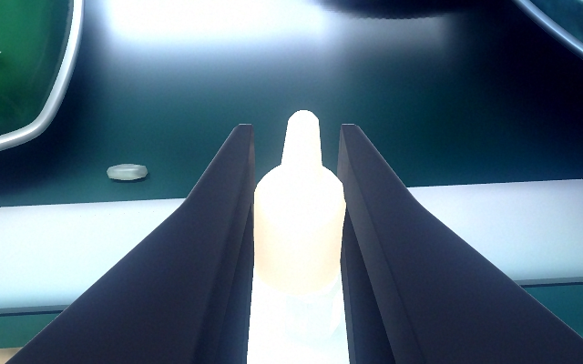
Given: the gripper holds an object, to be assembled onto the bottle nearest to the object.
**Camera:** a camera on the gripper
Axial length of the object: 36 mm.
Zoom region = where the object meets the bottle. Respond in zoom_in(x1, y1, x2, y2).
zoom_in(190, 60, 480, 350)
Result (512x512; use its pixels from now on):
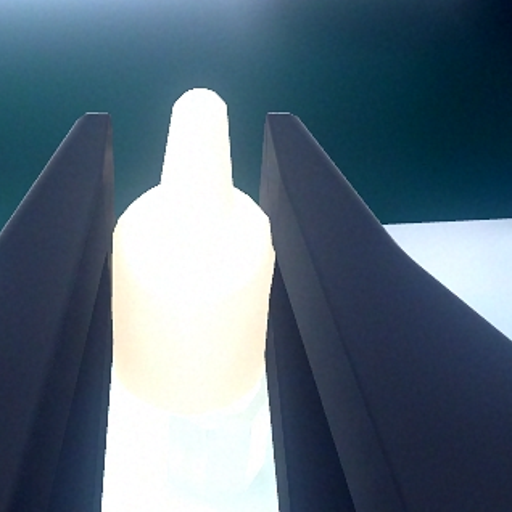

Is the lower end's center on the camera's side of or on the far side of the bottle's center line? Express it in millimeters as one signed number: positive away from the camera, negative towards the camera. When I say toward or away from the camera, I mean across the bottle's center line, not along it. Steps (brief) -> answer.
Lower end at [189, 353], bottle at [215, 379]
Gap along the axis ≈ 5.6 mm
Pushed straight on, it lands at [188, 380]
Its miss has a component of 1.7 px towards the camera
Scale that way ≈ 7.5 px/mm
Offset = 1.7 / 7.5 = 0.2 mm
=> -0.2

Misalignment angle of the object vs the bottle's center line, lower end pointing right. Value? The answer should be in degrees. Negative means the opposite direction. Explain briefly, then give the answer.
Lower end at [189, 353]
30 mm back along its center line: [189, 149]
If it were straight, that would be at [194, 170]
The difference has a component of 5.9 px left
At about 10.92 px/mm, that's 5.9 / 10.92 = 0.5 mm
Its tail end leans asin(0.5 / 30) = 1° that way, so its lower end points right
=> 1

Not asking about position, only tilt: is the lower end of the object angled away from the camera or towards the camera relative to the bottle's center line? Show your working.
If it were straight, the object would be seen about 34° from end-on
It's seen about 39° from end-on
Its tail end leans 39 - 34 = 5° away from the camera, so its lower end points towards the camera
=> Towards

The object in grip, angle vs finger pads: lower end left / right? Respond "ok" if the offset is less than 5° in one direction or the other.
ok

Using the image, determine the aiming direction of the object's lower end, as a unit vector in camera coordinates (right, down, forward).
[0.00, 0.71, 0.70]
